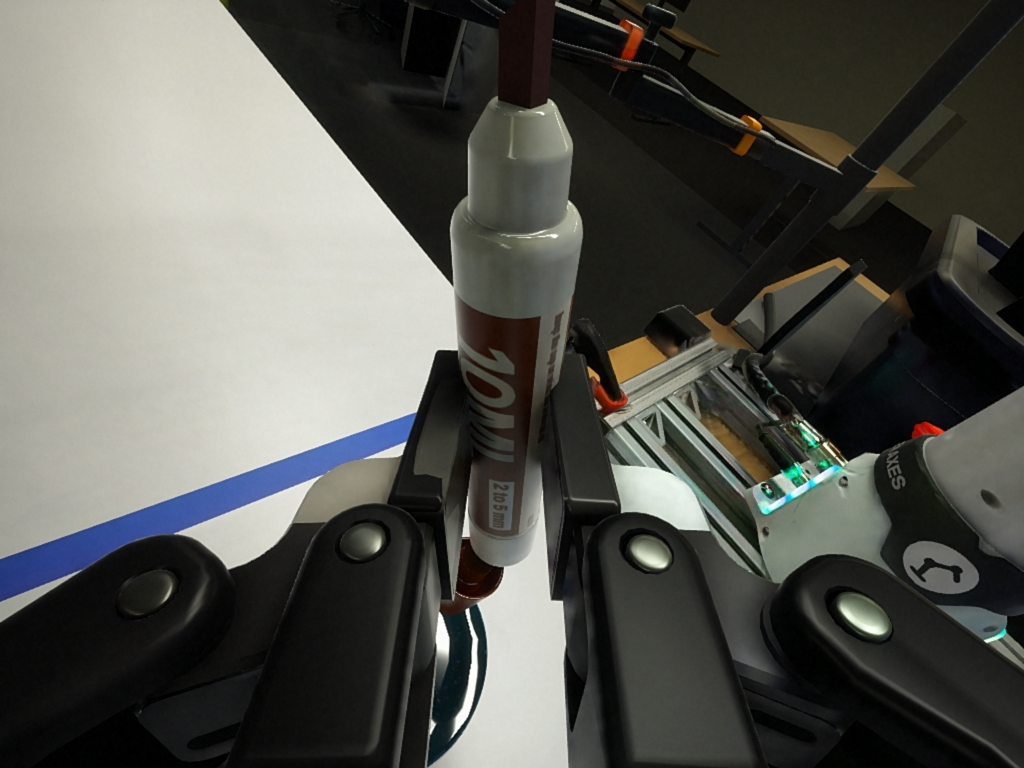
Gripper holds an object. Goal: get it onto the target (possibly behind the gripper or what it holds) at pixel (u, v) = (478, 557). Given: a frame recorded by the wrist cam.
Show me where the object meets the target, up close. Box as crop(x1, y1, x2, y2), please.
crop(420, 450, 580, 610)
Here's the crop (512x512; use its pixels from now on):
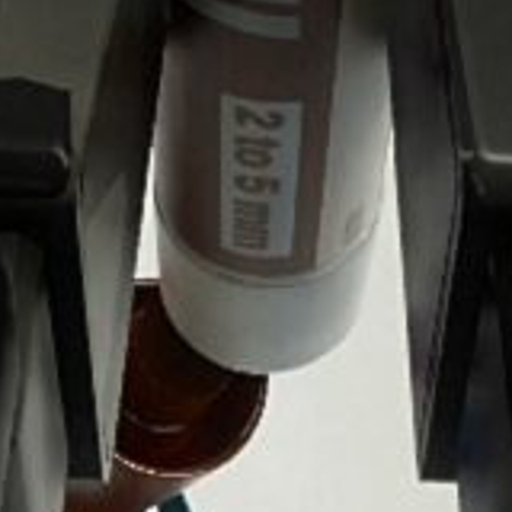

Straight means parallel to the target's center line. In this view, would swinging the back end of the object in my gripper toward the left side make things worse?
Yes

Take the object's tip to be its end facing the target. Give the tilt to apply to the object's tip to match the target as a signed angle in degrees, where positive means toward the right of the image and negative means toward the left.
-19°

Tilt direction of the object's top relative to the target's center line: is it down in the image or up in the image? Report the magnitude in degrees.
1° up

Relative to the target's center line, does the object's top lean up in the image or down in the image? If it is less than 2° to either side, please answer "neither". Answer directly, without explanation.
neither

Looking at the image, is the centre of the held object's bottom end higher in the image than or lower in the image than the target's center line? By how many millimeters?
5.0 mm higher

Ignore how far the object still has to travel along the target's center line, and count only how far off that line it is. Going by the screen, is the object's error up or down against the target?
The error is up on the screen.

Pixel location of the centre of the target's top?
(187, 342)

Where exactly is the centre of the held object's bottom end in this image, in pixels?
(264, 270)

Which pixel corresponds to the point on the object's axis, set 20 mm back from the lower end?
(270, 151)

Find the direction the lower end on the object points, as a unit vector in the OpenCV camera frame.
[-0.04, 0.68, 0.73]

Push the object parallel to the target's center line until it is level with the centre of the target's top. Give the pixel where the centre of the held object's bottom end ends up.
(244, 294)

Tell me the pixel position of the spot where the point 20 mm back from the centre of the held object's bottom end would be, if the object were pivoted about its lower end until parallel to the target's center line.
(357, 164)

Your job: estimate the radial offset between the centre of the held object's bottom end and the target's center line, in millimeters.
7.1
